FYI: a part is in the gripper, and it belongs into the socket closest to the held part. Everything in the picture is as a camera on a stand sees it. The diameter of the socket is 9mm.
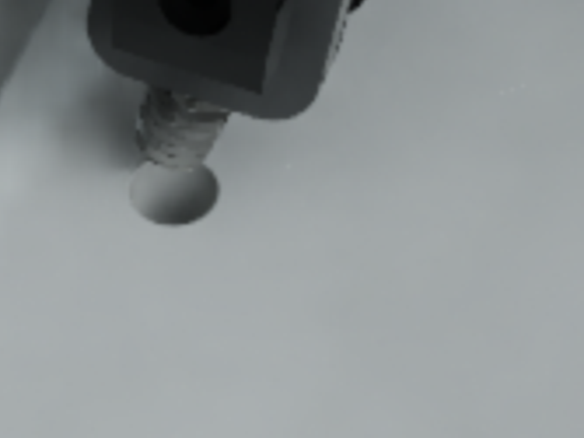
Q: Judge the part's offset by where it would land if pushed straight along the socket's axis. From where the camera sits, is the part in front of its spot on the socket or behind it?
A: behind

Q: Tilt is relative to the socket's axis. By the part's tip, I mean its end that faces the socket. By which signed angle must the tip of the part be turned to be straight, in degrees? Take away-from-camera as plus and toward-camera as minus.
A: +7°

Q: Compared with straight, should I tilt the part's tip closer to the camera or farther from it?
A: Farther from the camera.

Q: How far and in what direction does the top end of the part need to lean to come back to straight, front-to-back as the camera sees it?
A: 7° toward the camera

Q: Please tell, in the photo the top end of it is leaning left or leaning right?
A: right

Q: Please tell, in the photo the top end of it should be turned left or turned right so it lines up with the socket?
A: left

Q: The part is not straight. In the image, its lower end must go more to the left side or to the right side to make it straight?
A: right
